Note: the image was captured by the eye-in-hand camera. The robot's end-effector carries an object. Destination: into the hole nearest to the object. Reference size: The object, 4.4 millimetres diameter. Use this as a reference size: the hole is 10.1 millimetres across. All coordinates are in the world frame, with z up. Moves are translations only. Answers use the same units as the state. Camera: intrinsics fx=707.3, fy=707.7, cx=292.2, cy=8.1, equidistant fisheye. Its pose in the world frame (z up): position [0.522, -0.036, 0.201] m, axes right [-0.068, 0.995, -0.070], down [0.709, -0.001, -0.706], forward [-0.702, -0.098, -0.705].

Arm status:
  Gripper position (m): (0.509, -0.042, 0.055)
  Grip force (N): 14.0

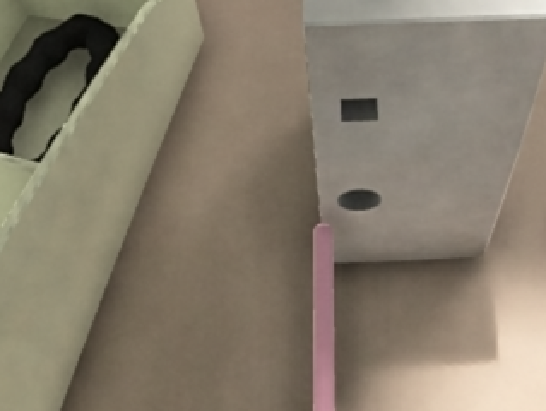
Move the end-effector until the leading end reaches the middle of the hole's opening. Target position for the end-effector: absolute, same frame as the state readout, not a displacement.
(0.506, -0.034, 0.063)
